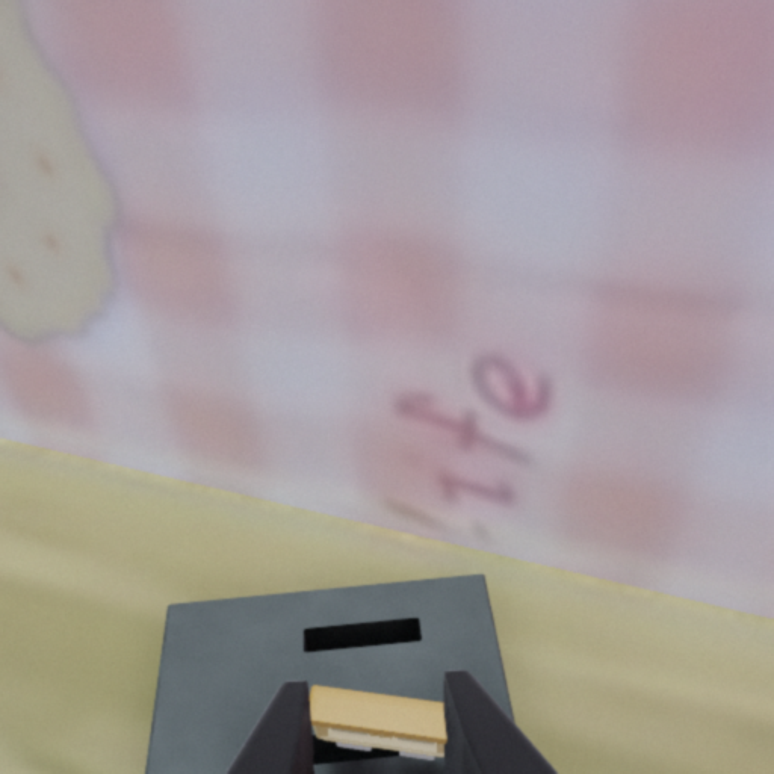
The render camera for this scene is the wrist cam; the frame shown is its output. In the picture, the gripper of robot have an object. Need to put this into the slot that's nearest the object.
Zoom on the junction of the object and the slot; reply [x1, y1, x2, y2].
[250, 514, 510, 774]
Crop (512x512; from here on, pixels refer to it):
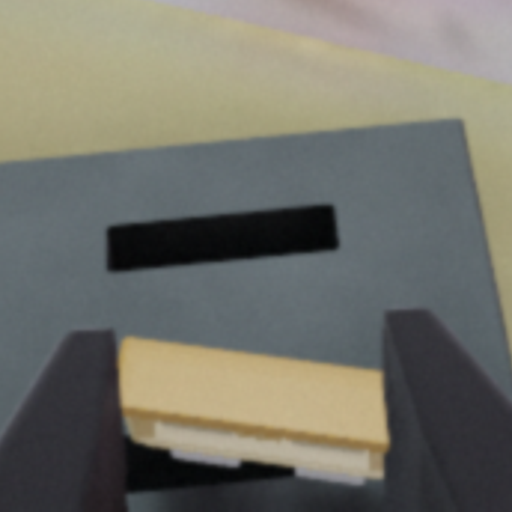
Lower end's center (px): (267, 467)
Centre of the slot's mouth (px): (236, 453)
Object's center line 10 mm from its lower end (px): (262, 426)
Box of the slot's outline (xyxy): [108, 411, 368, 495]
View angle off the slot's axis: 26.1°
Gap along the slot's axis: 1.7 mm
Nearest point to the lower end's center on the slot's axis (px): (235, 442)
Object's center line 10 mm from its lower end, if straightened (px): (260, 399)
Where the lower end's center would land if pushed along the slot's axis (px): (269, 478)
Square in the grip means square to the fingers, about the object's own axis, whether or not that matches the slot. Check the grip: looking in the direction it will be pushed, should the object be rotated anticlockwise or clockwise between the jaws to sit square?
It should be rotated anticlockwise between the jaws.
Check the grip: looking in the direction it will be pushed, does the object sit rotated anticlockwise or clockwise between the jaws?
It sits rotated clockwise between the jaws.
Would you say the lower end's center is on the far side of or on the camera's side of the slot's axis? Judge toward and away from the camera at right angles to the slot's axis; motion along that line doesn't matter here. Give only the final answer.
Camera's side
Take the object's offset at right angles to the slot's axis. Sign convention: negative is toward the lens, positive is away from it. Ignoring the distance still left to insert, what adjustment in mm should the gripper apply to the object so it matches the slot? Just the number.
2.2
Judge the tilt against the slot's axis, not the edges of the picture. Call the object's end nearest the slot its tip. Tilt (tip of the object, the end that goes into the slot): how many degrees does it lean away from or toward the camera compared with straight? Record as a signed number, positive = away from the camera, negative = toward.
10.6°
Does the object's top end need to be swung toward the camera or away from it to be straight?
The top end needs to be swung away from the camera.
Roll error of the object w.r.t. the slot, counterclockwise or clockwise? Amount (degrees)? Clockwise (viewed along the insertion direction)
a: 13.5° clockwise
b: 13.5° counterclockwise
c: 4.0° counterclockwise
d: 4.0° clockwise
a
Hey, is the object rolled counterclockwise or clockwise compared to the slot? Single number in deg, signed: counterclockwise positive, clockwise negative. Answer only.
-13.5
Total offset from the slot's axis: 3.1 mm
